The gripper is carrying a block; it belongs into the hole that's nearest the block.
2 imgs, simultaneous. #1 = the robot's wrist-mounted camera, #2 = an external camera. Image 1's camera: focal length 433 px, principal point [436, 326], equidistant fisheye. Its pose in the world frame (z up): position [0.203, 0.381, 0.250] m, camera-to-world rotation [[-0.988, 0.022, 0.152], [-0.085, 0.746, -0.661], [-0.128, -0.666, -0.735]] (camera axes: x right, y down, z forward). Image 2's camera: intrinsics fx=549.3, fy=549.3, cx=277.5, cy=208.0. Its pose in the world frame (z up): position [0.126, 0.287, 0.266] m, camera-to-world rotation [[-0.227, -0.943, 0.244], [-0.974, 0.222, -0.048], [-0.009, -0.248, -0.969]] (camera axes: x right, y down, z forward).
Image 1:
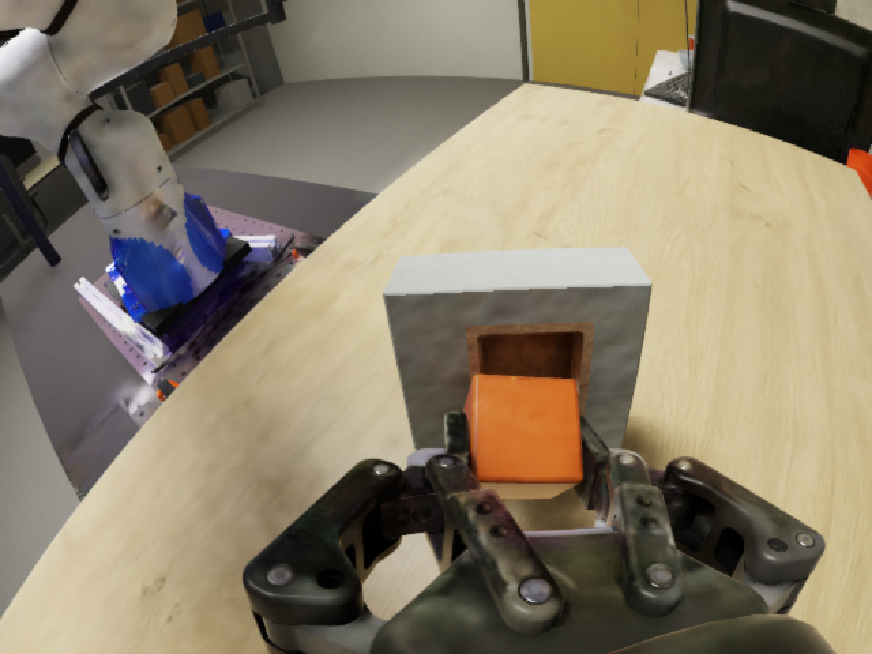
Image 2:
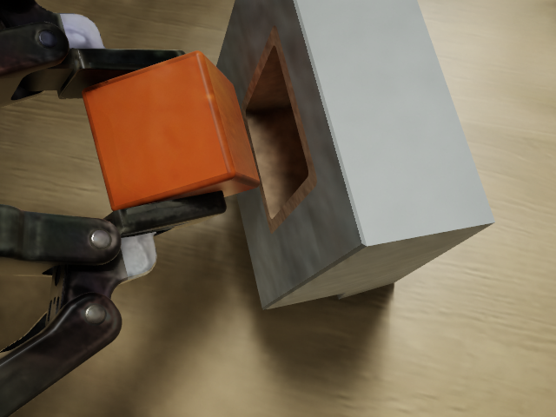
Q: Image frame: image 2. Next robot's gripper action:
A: Tilt the block's rear end 11° toward the top of the picture and 26° toward the viewer, pivoting on its leading end. Roll it 11° anticlockwise, as seen from its rear end. Shift the block 5.8 mm toward the bottom of the picture and 2.9 mm toward the viewer. Then guide it straight in.
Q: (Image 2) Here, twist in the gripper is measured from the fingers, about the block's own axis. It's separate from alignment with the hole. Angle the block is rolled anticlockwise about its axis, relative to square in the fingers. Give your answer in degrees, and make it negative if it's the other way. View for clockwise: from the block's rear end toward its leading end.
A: -1
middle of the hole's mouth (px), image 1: [530, 376]
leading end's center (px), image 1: [515, 394]
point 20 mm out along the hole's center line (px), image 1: [533, 408]
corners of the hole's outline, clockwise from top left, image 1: [476, 334], [584, 331], [576, 411], [482, 414]
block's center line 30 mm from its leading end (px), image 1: [516, 467]
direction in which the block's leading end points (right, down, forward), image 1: [0.06, -0.86, 0.50]
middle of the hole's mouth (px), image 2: [272, 138]
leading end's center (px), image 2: [234, 124]
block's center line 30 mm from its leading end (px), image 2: [149, 150]
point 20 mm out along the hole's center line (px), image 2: [212, 145]
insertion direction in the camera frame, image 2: [0.94, -0.14, 0.32]
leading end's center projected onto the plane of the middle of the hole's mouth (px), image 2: [267, 120]
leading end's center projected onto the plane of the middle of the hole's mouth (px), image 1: [515, 377]
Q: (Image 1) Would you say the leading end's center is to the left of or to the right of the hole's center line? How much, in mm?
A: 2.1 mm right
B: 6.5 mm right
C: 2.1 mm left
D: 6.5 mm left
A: D
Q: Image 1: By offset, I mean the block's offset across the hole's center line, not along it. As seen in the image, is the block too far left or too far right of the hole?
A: Too far left
